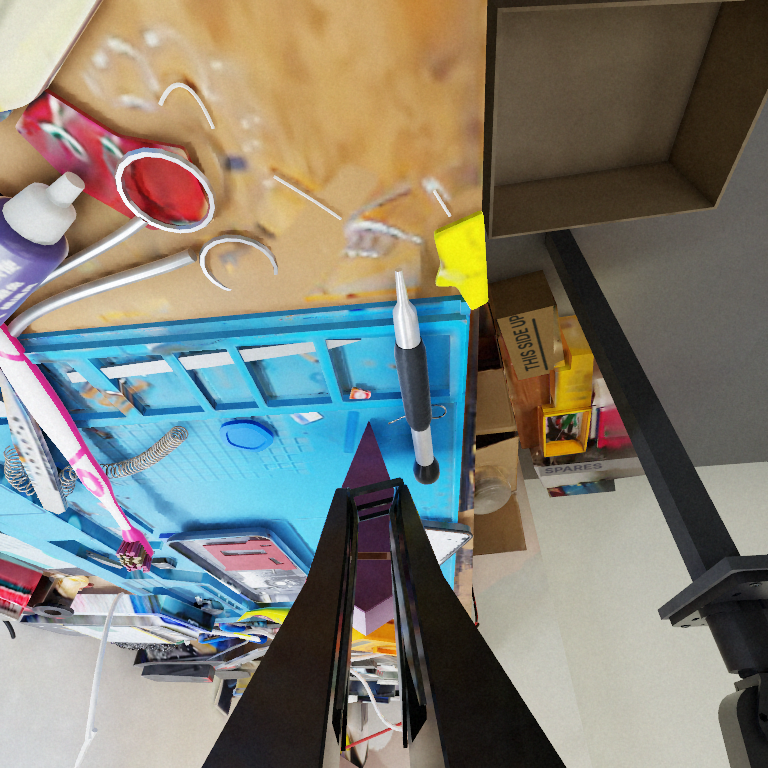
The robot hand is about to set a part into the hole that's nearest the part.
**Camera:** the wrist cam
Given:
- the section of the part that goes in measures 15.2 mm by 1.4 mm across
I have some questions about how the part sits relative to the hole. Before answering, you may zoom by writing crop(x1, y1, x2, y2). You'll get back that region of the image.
crop(290, 440, 480, 630)
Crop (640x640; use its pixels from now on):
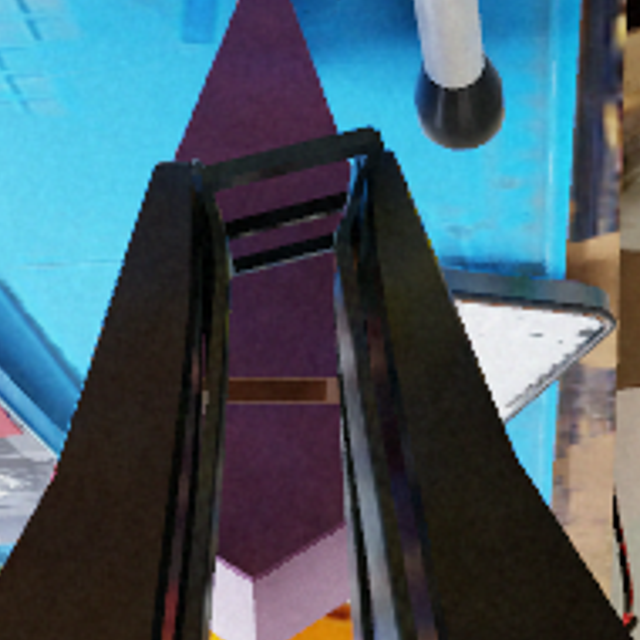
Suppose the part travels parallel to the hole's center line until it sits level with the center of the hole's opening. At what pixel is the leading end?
[286, 368]
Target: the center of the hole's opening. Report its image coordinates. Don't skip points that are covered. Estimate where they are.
[256, 390]
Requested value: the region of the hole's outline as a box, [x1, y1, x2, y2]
[185, 379, 326, 401]
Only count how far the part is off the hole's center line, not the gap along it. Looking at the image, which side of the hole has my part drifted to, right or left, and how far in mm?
Right, 3.6 mm
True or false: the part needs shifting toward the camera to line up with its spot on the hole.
True
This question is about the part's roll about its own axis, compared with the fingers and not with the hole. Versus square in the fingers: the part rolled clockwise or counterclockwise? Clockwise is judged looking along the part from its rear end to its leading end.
counterclockwise
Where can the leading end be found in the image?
[288, 255]
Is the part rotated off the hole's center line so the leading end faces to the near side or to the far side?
far side
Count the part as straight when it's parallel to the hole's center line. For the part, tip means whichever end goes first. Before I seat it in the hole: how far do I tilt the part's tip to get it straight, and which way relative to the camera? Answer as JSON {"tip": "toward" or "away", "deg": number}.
{"tip": "toward", "deg": 9}
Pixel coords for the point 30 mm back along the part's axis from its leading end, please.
[290, 164]
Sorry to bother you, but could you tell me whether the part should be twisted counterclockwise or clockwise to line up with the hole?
Clockwise
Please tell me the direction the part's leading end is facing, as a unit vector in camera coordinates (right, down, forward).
[-0.02, 0.51, 0.86]
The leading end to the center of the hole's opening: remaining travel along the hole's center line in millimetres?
32.0 mm
